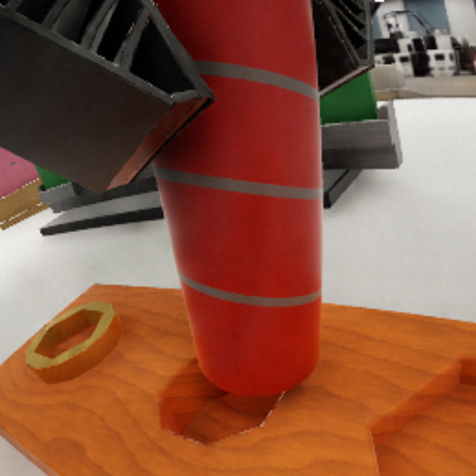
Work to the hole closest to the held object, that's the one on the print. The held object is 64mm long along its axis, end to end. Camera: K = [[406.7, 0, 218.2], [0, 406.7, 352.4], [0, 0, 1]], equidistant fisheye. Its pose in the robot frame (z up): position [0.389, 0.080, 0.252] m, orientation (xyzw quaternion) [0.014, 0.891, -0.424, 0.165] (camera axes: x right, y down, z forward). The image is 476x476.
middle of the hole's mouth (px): (219, 387)
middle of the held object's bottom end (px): (259, 353)
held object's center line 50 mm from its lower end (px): (227, 83)
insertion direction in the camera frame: [0.31, 0.75, 0.59]
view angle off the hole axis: 49.5 deg
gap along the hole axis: 4.6 mm
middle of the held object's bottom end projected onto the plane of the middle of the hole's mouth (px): (264, 369)

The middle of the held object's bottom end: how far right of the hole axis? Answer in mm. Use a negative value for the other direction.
9.9

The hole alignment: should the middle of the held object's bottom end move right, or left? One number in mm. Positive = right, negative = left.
-9.9

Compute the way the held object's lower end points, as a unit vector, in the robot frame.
[0.18, -0.07, -0.98]

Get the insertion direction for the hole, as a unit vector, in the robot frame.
[0.00, 0.00, -1.00]

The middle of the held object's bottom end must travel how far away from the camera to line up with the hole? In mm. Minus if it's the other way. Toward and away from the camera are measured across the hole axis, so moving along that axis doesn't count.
-0.3

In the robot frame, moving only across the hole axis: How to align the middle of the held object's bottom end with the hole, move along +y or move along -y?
+y

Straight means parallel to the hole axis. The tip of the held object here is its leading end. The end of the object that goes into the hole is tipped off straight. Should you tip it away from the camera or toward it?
toward

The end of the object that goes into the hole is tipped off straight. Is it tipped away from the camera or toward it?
away

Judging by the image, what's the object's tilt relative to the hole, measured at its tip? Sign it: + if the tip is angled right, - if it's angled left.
-8.6°

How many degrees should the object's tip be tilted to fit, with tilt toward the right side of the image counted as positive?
8.6°

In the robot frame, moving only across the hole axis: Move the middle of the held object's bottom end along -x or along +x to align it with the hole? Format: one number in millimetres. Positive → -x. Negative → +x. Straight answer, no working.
-9.3
